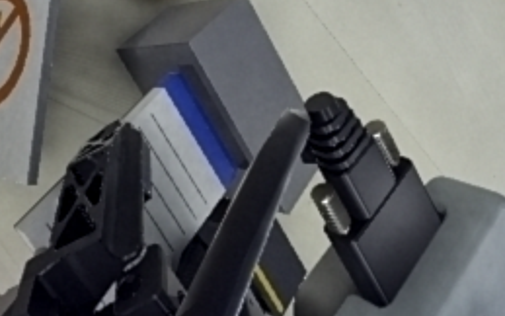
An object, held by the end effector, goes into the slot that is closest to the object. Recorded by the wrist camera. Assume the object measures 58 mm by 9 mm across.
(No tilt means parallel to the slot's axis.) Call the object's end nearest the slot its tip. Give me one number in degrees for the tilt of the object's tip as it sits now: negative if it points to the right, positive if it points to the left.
+2°

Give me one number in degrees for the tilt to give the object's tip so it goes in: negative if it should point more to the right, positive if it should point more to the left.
-2°

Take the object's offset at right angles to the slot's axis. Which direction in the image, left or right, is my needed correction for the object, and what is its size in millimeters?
Right, 3.0 mm
